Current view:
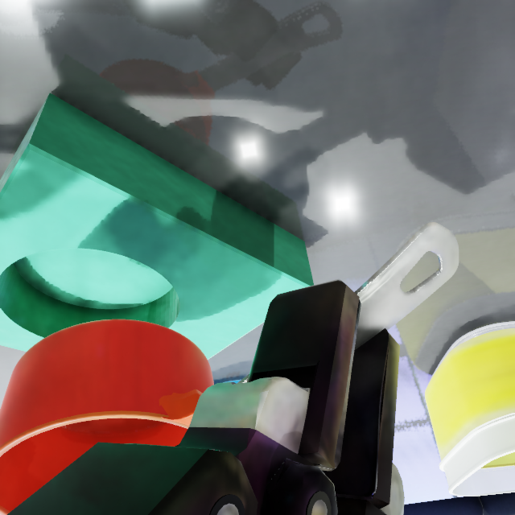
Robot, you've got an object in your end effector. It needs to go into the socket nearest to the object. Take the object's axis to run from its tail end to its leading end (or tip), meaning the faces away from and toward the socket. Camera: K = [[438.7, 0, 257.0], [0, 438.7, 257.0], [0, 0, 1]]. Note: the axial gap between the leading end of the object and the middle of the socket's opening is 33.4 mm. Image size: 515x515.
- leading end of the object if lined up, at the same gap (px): (77, 389)
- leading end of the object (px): (117, 379)
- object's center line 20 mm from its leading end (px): (114, 437)
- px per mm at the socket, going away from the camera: 1.5
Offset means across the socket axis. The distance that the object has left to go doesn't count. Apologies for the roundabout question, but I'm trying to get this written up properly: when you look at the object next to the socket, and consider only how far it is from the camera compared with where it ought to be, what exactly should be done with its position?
Move it farther from the camera
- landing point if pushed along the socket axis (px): (127, 295)
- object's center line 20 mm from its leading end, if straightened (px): (109, 443)
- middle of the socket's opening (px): (92, 305)
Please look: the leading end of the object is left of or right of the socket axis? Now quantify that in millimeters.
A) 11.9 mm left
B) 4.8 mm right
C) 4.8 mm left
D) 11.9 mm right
D
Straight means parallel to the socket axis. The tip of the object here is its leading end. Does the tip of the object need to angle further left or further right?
Further right
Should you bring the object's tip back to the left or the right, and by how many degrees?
The right, 2°
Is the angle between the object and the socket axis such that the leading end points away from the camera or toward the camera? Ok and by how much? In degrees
away, 12°
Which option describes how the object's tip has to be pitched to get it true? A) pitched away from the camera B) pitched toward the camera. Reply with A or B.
B
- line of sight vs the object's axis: 53°
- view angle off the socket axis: 56°
